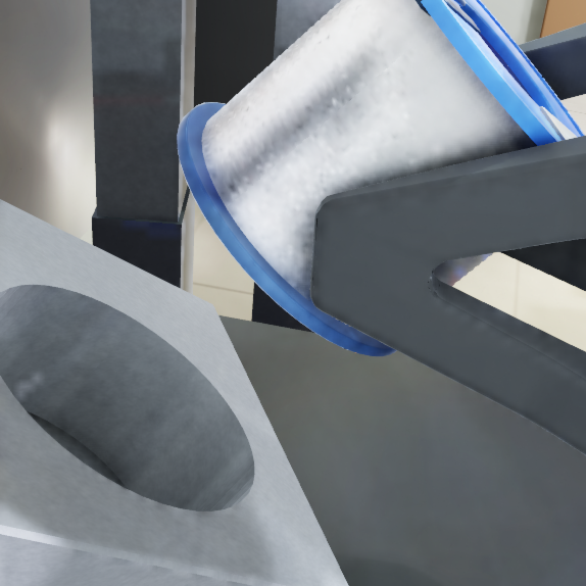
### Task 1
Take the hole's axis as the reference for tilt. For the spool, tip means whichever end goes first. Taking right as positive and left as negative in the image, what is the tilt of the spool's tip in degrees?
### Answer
-6°

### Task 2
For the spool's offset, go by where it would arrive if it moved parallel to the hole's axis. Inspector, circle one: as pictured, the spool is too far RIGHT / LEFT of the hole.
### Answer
Right

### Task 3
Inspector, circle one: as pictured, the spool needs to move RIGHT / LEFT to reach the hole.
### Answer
Left

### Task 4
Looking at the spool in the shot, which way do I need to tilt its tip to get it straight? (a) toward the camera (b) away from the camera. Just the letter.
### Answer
a

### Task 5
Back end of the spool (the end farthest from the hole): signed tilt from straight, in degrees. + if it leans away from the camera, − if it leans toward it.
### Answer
-10°

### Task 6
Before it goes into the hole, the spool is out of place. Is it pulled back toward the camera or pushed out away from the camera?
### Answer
Pulled back
